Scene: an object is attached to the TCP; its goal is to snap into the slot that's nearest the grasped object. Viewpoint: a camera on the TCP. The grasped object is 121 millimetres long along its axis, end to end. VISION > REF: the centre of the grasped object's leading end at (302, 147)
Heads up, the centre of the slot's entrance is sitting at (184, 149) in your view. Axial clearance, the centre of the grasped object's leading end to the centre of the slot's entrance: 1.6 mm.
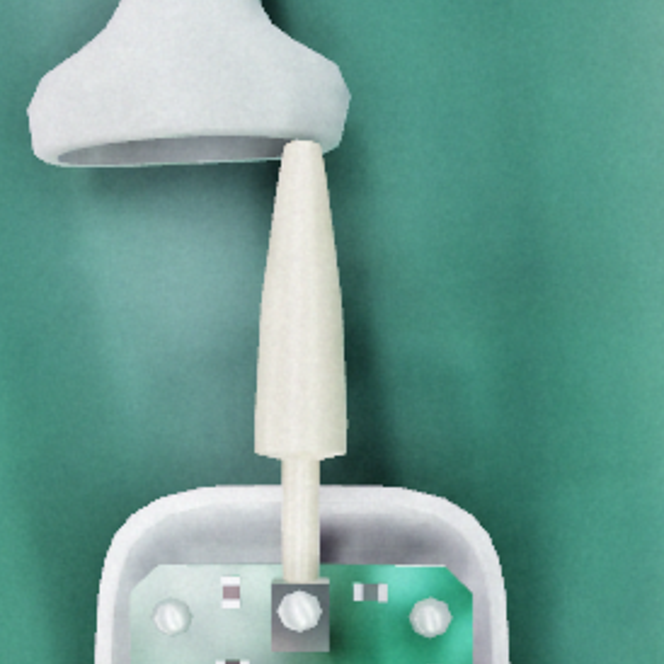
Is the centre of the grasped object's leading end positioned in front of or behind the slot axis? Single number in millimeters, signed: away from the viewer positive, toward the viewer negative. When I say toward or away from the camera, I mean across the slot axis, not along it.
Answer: -7.3

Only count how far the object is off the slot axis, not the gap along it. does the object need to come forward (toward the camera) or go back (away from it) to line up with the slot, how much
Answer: back, 7.3 mm
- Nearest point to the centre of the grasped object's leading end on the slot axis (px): (183, 166)

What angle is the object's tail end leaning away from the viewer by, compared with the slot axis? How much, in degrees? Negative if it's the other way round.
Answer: -9

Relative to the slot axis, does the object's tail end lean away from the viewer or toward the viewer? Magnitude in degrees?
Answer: 9° toward
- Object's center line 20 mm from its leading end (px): (301, 393)
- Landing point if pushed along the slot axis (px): (303, 128)
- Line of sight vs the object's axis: 66°
